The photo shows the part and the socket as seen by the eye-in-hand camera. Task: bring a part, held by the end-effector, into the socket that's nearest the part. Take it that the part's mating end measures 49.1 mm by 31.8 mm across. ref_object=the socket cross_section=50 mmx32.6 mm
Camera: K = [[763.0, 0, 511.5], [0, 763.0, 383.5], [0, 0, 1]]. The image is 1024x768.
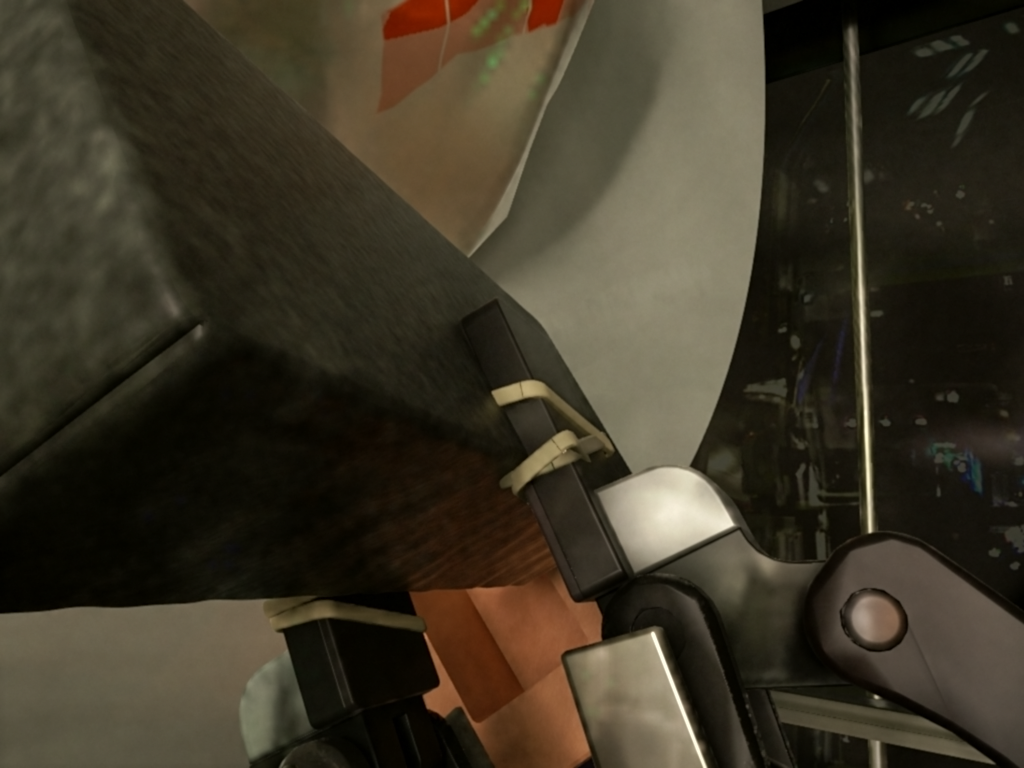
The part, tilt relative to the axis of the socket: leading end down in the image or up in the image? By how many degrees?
up, 3°
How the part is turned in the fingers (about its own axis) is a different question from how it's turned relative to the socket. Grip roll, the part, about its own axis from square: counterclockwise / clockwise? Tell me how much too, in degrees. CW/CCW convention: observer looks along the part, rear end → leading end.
counterclockwise, 4°
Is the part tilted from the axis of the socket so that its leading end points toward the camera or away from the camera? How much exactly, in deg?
0°
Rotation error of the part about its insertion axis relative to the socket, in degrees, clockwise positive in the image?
+6
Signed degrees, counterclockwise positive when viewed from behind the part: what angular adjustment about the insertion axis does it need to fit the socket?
+6
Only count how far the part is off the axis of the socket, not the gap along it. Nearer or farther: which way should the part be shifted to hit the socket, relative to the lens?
Farther
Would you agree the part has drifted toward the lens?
Yes
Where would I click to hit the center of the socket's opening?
[476, 589]
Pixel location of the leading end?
[535, 450]
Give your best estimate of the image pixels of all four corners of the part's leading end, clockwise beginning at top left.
[433, 404], [545, 327], [652, 503], [524, 582]
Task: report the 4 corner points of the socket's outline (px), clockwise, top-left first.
[376, 542], [476, 463], [591, 643], [475, 727]
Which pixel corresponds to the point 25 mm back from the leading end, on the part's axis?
[490, 431]
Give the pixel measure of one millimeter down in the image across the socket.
4.4
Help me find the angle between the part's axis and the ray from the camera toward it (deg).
21°
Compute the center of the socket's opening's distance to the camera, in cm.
18.5 cm
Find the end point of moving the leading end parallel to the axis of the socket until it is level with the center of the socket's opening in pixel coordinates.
[558, 463]
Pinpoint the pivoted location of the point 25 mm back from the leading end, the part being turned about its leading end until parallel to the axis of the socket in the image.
[491, 425]
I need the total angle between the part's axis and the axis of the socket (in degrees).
3°
